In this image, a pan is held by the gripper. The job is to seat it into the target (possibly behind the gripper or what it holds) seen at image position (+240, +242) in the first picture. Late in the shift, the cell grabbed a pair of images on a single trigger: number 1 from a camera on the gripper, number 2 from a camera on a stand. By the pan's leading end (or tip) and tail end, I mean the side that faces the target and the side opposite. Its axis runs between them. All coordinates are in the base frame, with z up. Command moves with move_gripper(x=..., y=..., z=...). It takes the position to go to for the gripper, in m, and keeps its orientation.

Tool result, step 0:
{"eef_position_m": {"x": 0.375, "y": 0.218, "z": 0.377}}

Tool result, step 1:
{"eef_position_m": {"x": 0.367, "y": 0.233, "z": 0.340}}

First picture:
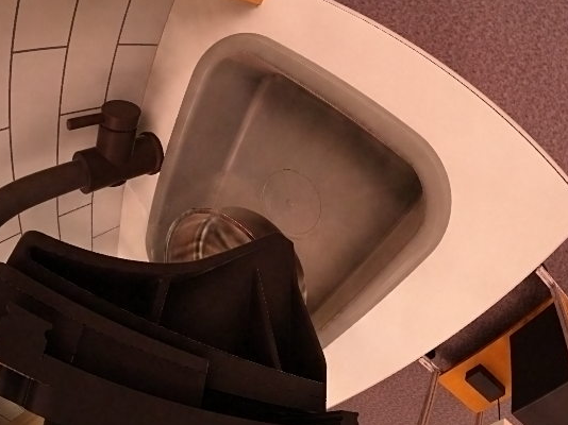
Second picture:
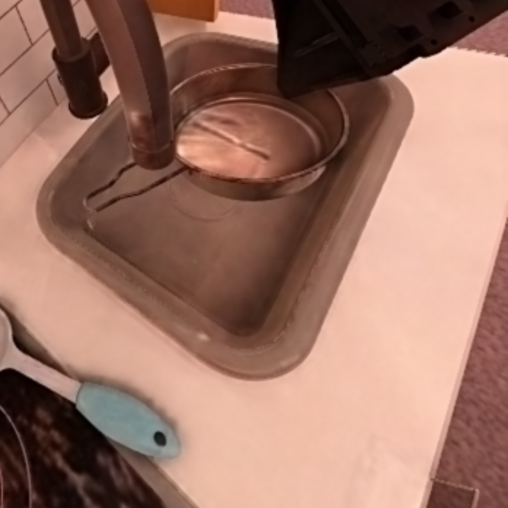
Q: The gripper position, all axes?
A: {"x": 0.367, "y": 0.233, "z": 0.340}

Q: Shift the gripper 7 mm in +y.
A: move_gripper(x=0.367, y=0.240, z=0.340)

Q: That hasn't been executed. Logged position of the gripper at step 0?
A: {"x": 0.375, "y": 0.218, "z": 0.377}
